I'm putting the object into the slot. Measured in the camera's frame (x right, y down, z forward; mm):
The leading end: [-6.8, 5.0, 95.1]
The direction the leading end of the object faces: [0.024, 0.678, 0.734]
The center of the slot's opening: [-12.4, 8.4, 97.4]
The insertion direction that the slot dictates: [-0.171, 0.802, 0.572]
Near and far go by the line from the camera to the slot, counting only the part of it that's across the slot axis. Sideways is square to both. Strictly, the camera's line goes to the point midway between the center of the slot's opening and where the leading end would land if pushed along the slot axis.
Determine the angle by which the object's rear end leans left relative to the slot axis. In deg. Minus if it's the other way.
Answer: +10.8
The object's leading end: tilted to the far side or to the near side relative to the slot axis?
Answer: far side
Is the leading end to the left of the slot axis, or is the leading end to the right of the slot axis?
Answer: right
